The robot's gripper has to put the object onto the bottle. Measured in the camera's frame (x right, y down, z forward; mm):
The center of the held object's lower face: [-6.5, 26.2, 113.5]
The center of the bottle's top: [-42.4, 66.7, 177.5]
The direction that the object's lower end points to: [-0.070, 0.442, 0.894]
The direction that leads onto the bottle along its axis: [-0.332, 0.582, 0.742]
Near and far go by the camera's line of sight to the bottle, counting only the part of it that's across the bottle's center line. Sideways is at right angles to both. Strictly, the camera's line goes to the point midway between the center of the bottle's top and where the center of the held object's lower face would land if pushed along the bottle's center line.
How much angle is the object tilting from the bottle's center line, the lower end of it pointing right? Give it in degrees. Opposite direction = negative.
8.6

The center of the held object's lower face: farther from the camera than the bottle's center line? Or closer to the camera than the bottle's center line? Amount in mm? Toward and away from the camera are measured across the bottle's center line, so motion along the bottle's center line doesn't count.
closer, 3 mm

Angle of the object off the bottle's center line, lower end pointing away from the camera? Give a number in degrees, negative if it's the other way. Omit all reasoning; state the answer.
17.3

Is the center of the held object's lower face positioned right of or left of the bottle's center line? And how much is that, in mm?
right, 11 mm
